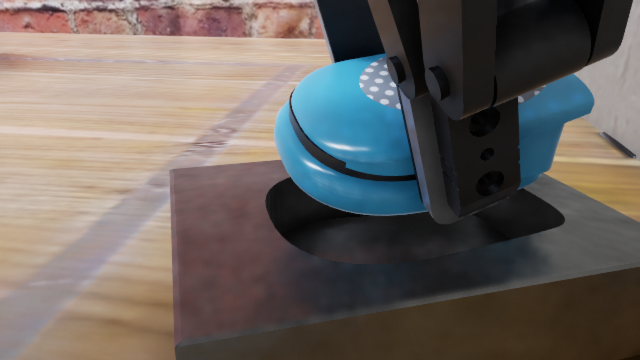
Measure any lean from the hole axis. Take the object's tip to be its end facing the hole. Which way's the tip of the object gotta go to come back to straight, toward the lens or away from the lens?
Toward
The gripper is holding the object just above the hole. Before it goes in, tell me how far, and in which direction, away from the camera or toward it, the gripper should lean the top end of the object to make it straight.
12 degrees, away from the camera
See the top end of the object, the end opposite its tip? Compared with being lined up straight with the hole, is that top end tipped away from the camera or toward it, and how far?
Toward the camera, 12 degrees.
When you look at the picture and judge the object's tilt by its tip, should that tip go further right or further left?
The tip should go further right.
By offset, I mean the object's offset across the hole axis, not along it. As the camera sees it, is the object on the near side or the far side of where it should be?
the far side
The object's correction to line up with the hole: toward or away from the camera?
Toward
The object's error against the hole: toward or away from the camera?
Away
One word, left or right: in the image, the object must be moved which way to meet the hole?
right
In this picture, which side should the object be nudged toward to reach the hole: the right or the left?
It should be nudged toward the right.
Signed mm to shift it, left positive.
-2 mm
